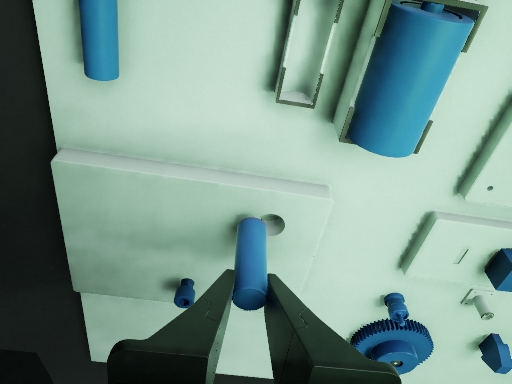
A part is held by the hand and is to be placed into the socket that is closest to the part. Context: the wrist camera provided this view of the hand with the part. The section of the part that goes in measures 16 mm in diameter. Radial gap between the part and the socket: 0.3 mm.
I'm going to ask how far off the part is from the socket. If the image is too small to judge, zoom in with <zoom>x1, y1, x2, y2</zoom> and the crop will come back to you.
<zoom>180, 190, 320, 330</zoom>
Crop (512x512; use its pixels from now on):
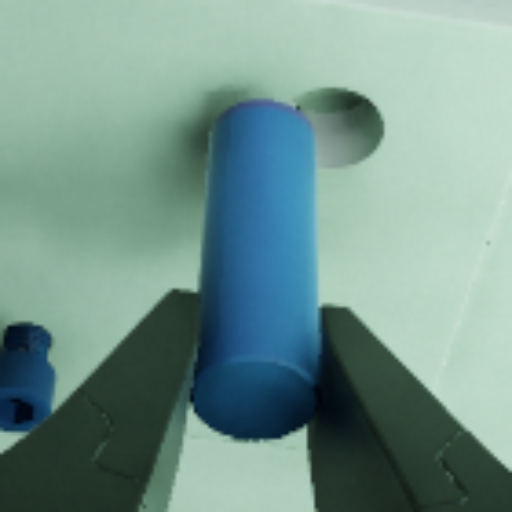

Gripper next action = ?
Move the part 10 mm right and 5 mm to the far side. Then guide it straight in.

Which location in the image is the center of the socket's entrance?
x=329, y=130

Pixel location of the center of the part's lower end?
x=262, y=138

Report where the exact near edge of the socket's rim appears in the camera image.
x=330, y=88

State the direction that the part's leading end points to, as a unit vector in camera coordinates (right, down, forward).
[0.01, -0.58, 0.82]

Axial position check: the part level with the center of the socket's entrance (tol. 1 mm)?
no

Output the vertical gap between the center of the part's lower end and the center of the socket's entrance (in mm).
7 mm

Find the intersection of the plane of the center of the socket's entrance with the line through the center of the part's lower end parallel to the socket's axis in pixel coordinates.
x=263, y=106

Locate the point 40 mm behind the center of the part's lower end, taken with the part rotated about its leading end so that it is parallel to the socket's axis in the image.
x=255, y=348
